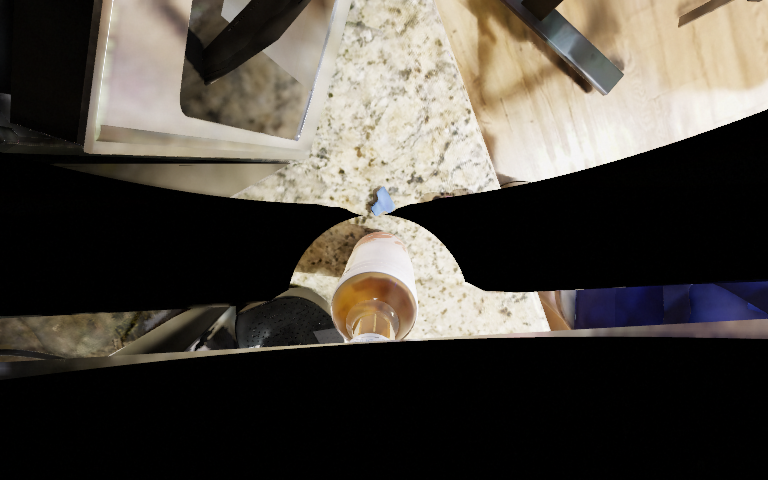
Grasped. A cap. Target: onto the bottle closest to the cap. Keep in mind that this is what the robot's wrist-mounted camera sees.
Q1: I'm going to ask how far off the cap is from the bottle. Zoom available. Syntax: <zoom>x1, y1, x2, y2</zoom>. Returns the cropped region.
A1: <zoom>300, 290, 420, 410</zoom>
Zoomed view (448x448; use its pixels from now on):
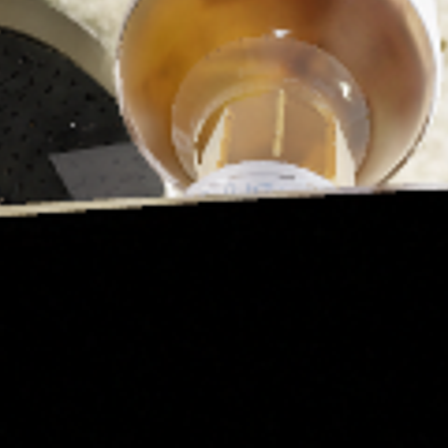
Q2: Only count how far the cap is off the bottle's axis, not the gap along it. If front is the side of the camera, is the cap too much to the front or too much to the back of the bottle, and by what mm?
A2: Too much to the front, 4.5 mm.
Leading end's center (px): [266, 256]
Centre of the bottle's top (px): [273, 226]
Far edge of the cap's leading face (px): [258, 347]
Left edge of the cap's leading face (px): [160, 245]
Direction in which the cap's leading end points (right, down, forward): [0.03, -0.26, 0.97]
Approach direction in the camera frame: [0.02, -0.22, 0.98]
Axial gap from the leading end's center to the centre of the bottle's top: 15.5 mm
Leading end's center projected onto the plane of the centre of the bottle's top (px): [272, 200]
